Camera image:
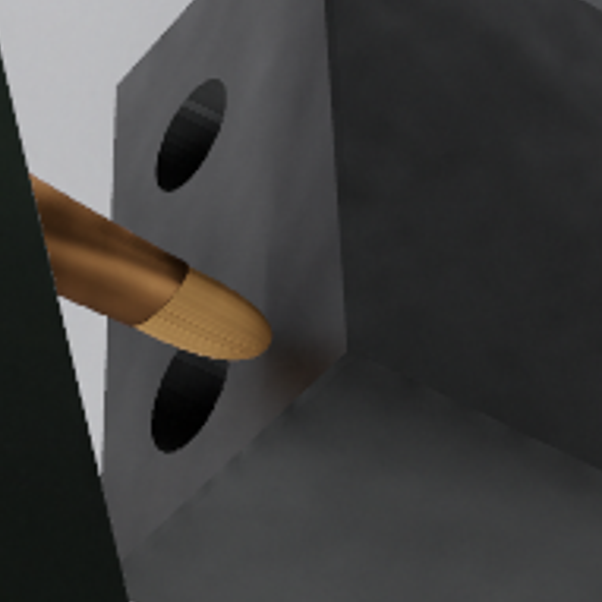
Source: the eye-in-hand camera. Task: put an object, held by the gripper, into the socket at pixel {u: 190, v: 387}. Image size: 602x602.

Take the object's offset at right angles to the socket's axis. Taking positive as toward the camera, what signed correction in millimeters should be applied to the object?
-8.9 mm

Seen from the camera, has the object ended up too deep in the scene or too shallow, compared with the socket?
Too shallow

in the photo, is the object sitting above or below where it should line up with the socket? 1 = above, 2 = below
1

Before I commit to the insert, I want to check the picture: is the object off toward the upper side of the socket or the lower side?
It's off toward the upper side in the picture.

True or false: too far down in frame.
False
